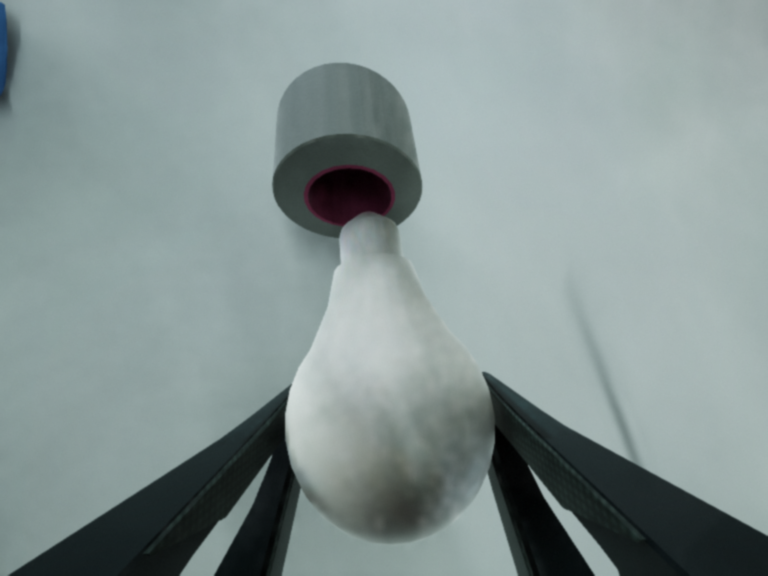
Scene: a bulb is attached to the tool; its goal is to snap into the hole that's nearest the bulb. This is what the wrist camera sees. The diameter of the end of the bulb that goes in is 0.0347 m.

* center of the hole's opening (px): (350, 200)
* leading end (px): (367, 218)
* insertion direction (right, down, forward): [-0.10, -0.93, 0.35]
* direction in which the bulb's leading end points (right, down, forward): [-0.12, -0.93, 0.34]
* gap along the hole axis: 7.1 mm
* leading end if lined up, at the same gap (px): (351, 214)
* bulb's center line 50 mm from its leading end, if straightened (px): (377, 331)
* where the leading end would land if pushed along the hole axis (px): (366, 205)
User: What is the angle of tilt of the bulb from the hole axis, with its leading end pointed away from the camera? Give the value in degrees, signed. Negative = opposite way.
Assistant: 0
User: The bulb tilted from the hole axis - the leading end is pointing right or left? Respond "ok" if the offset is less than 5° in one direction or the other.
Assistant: ok
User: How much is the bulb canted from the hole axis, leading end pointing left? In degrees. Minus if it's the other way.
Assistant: 1
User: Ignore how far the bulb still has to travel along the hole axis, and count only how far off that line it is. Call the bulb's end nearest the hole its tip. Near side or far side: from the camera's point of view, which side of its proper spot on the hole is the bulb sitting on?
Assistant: Far side
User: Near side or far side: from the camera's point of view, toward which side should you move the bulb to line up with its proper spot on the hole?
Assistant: Near side
